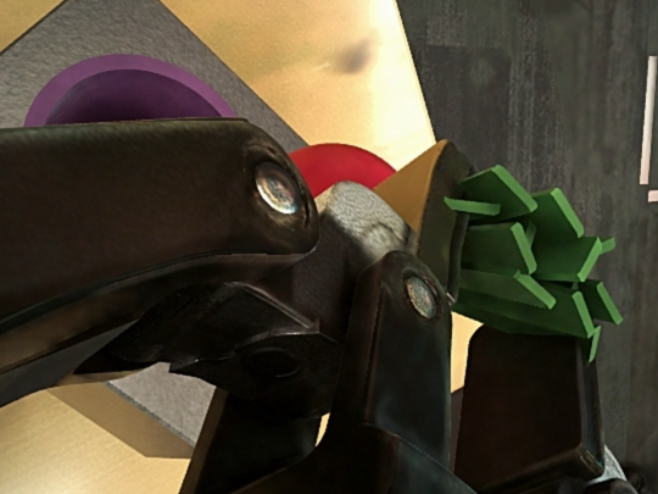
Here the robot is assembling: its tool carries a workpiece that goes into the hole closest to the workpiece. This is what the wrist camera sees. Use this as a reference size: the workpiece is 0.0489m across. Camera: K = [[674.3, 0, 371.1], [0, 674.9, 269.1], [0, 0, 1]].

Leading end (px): (336, 249)
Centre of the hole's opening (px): (152, 166)
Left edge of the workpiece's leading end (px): (235, 230)
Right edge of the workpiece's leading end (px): (423, 265)
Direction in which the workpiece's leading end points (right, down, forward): [-0.47, -0.04, 0.88]
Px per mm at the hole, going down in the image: 3.8
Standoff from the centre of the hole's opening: 26.5 mm
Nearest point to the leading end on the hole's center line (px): (193, 125)
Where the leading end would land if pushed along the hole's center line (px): (281, 272)
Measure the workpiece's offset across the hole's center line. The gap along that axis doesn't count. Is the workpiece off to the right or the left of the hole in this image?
The right
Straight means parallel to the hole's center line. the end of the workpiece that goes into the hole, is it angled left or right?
right
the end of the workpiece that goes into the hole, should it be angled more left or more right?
left
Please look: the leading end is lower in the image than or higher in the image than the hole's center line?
Lower
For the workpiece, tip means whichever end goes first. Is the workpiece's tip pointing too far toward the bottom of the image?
No
